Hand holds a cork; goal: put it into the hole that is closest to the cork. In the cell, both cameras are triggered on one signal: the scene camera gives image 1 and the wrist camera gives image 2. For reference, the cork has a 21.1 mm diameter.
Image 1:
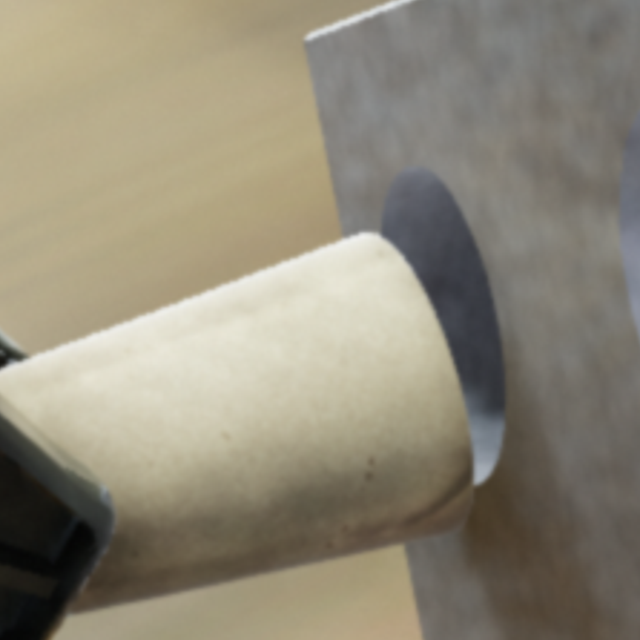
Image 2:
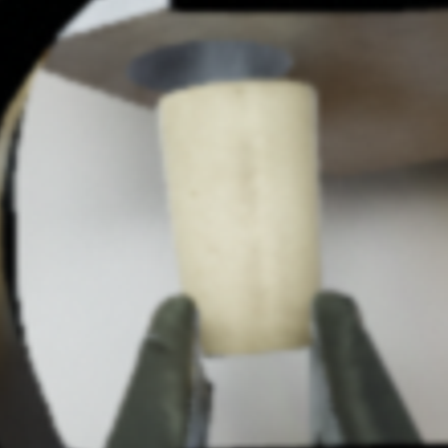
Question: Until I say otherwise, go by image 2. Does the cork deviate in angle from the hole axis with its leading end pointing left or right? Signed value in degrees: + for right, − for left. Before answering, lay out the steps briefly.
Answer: Leading end at [236, 97]
30 mm back along its center line: [255, 347]
If it were straight, that would be at [251, 347]
The difference has a component of 4.4 px right
At about 8.41 px/mm, that's 4.4 / 8.41 = 0.5 mm
Its tail end leans asin(0.5 / 30) = 1° that way, so its leading end points left
Answer: -1

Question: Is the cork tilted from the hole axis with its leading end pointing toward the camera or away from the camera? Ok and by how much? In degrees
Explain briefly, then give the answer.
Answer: If it were straight, the cork would be seen about 73° from end-on
It's seen about 79° from end-on
Its tail end leans 79 - 73 = 6° away from the camera, so its leading end points toward the camera
Answer: Toward, 6°

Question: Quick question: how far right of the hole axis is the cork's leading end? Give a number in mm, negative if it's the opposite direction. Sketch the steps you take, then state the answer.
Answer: Leading end at [236, 97], hole at [209, 68]
Gap along the axis ≈ 3.5 mm
Pushed straight in, it lands at [234, 71]
Its miss has a component of 25.3 px right
Scale that way ≈ 7.49 px/mm
Offset = 25.3 / 7.49 = 3.4 mm
Answer: 3.4

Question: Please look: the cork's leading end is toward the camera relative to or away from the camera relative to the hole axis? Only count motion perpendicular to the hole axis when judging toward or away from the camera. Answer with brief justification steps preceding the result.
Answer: Image 2: leading end at [236, 97], hole at [209, 68]
Image 1: leading end at [411, 381], hole at [440, 325]
Let g be the gap along the axis, d the offset away from image 2's camera, and s the offset to the right in image 2
s ≈ 3.4 mm
In image 2 it looks 3.9 mm out along the axis: 0.95 g + 0.31 d = 3.9
In image 1 it looks 3.3 mm across the axis (down is positive): 0.86 d + 0.51 s = 3.3
Solving: g = 3.5 mm, d = 1.8 mm
Answer: Away

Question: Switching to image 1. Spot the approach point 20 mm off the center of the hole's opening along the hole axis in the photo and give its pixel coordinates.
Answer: [163, 380]

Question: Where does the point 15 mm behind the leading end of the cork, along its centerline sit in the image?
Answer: [204, 442]

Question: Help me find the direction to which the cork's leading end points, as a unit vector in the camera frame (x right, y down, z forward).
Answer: [0.94, -0.27, 0.20]

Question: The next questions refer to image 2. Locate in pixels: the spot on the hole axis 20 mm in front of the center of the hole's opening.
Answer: [216, 226]

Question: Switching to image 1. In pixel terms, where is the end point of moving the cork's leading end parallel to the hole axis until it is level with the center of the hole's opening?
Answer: [460, 371]

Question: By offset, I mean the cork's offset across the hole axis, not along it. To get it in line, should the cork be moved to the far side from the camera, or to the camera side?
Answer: To the far side from the camera, 1.9 mm.

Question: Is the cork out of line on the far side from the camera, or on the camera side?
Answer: On the camera side, 1.9 mm.
